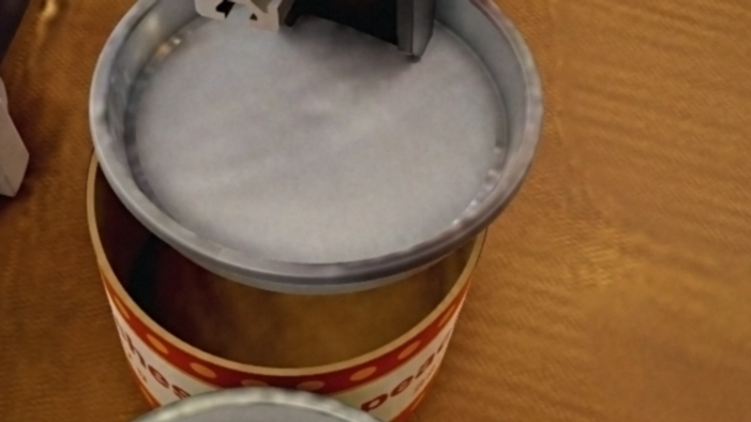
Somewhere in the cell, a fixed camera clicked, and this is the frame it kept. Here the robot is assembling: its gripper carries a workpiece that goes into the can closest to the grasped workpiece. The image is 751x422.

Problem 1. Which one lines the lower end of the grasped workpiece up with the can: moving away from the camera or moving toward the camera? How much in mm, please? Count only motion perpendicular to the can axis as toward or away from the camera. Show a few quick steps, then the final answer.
Lower end at (316, 132), can at (289, 188)
Gap along the axis ≈ 14.0 mm
Pushed straight in, it lands at (313, 176)
Its miss has a component of 12.5 px away from the camera
Scale that way ≈ 5.45 px/mm
Offset = 12.5 / 5.45 = 2.3 mm
Final answer: toward, 2.3 mm
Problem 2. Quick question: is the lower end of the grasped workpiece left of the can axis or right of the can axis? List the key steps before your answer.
Lower end at (316, 132), can at (289, 188)
Gap along the axis ≈ 14.0 mm
Pushed straight in, it lands at (313, 176)
Its miss has a component of 24.4 px right
Scale that way ≈ 6.17 px/mm
Offset = 24.4 / 6.17 = 4.0 mm
Final answer: right
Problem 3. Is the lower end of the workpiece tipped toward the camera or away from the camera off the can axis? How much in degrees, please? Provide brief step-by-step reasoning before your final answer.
Lower end at (316, 132)
10 mm back along its center line: (317, 87)
If it were straight, that would be at (318, 97)
The difference has a component of 10.3 px away from the camera
At about 5.88 px/mm, that's 10.3 / 5.88 = 1.8 mm
Its top leans asin(1.8 / 10) = 10° that way, so its lower end points toward the camera
Final answer: toward, 10°
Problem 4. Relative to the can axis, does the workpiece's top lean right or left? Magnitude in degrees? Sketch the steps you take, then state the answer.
Lower end at (316, 132)
10 mm back along its center line: (317, 87)
If it were straight, that would be at (318, 97)
The difference has a component of 1.4 px left
At about 6.86 px/mm, that's 1.4 / 6.86 = 0.2 mm
Its top leans asin(0.2 / 10) = 1° that way, so its lower end points right
Final answer: left, 1°
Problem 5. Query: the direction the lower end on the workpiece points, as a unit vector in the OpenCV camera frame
[-0.02, 0.54, 0.84]
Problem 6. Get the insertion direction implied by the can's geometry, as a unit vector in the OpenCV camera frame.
[-0.03, 0.39, 0.92]
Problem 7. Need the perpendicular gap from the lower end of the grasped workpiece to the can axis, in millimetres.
4.6 mm
